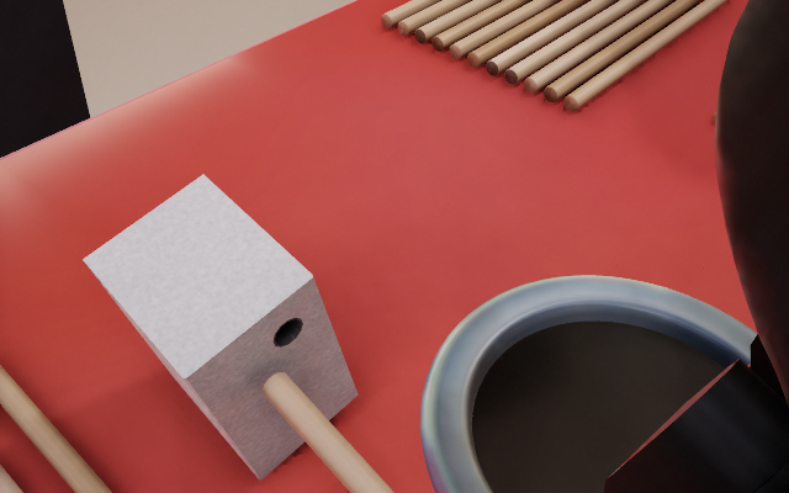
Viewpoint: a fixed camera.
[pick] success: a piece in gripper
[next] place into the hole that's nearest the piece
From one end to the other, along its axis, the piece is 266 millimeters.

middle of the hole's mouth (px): (288,332)
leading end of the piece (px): (273,382)
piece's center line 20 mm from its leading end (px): (328,443)
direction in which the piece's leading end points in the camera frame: [-0.67, -0.59, 0.46]
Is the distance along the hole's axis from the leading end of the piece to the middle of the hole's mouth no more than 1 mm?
no
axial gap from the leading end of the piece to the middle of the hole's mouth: 4 mm
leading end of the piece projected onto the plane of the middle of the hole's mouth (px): (262,370)
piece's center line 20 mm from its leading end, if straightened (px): (327,440)
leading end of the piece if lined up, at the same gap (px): (299,343)
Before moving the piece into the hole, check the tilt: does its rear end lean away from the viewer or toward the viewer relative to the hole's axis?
away
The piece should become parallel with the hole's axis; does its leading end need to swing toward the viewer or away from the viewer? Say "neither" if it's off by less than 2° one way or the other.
away
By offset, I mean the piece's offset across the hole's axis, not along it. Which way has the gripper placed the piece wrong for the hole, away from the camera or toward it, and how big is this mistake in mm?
Away from the camera, 4 mm.
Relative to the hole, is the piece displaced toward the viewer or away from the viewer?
Away from the viewer
